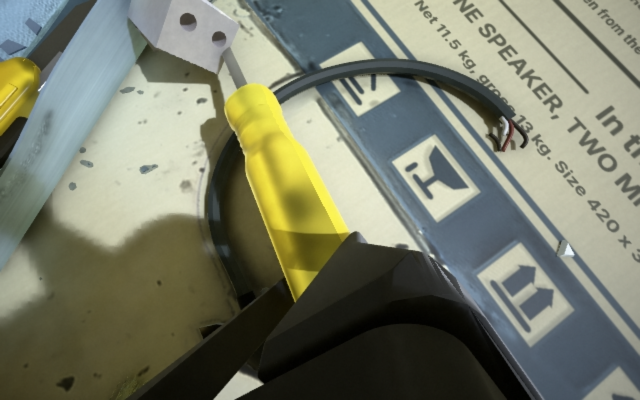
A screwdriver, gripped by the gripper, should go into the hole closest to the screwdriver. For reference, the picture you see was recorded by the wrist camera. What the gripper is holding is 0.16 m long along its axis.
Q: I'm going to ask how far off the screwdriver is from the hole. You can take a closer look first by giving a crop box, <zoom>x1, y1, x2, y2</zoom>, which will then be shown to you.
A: <zoom>200, 0, 300, 100</zoom>
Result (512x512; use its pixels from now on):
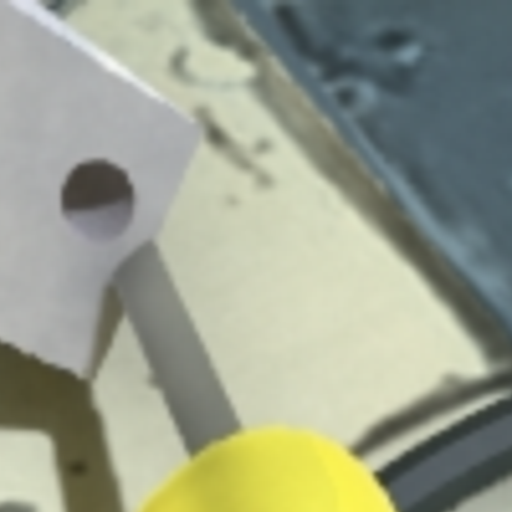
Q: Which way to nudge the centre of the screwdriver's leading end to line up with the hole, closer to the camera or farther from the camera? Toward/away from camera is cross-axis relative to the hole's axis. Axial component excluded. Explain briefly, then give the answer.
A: Leading end at (131, 257), hole at (98, 202)
Gap along the axis ≈ 3.1 mm
Pushed straight in, it lands at (118, 246)
Its miss has a component of 41.5 px farther from the camera
Scale that way ≈ 9.17 px/mm
Offset = 41.5 / 9.17 = 4.5 mm
=> Closer
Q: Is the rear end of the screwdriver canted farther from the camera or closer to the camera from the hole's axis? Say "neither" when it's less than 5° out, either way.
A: neither
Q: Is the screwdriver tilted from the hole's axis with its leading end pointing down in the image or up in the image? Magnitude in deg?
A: Up, 15°
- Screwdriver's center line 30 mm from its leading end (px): (210, 429)
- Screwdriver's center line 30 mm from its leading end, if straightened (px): (271, 380)
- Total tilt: 15°
